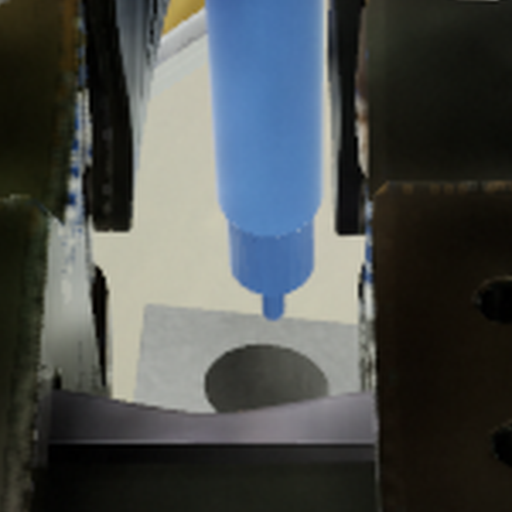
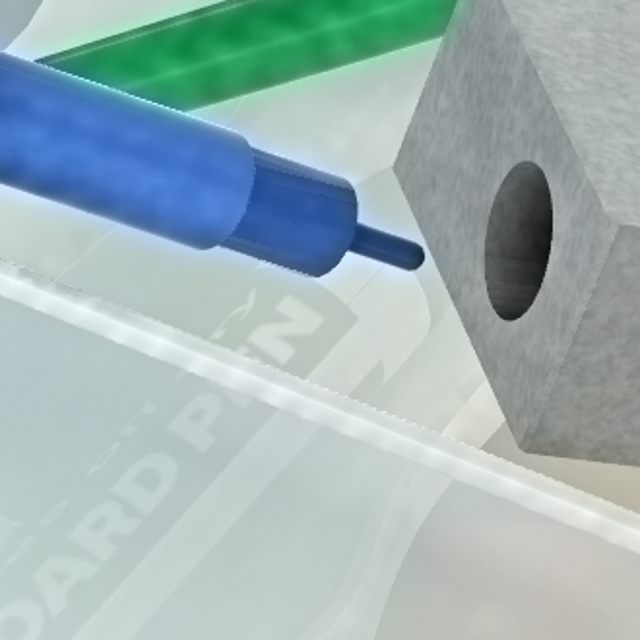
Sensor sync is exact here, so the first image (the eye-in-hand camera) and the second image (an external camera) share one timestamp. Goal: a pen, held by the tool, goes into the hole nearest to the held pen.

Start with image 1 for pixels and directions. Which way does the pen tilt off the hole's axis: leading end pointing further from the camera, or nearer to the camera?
Further
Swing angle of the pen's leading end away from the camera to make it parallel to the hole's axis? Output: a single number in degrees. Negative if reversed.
-14.9
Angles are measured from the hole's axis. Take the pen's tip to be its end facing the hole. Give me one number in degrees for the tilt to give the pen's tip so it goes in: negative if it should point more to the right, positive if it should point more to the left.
+4.9°
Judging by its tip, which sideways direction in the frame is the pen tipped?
Right
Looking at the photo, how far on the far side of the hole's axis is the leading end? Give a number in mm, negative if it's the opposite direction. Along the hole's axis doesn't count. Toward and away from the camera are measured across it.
2.8
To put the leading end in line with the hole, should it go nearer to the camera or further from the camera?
Nearer
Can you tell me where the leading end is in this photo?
[273, 315]
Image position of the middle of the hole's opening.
[267, 388]
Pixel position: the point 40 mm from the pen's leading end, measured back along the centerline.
[265, 47]
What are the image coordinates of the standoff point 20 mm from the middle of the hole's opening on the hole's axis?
[287, 235]
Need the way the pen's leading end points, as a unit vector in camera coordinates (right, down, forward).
[0.01, 0.47, 0.88]
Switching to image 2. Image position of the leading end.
[421, 260]
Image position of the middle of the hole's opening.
[518, 240]
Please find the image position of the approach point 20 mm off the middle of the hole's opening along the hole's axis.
[280, 209]
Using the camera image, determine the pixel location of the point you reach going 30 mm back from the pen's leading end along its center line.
[112, 155]
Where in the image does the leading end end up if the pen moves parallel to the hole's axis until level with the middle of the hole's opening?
[506, 271]
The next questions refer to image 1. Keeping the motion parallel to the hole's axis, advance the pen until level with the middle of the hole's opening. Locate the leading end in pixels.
[266, 368]
